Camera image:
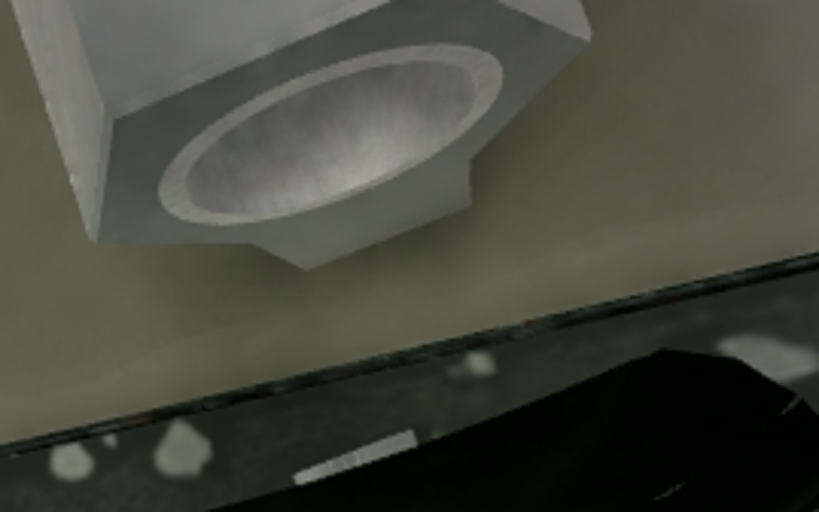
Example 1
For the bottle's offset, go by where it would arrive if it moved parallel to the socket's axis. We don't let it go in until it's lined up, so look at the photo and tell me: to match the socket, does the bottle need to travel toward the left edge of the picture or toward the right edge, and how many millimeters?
Toward the right edge, 7.0 mm
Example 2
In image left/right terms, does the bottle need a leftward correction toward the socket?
No
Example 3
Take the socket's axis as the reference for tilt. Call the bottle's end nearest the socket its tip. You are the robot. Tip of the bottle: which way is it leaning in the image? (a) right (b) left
b
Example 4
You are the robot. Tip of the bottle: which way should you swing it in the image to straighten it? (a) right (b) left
a
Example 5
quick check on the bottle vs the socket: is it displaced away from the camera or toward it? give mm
away from the camera, 14.1 mm
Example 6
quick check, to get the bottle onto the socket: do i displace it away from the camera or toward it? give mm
toward the camera, 14.1 mm
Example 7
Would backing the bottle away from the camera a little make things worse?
Yes
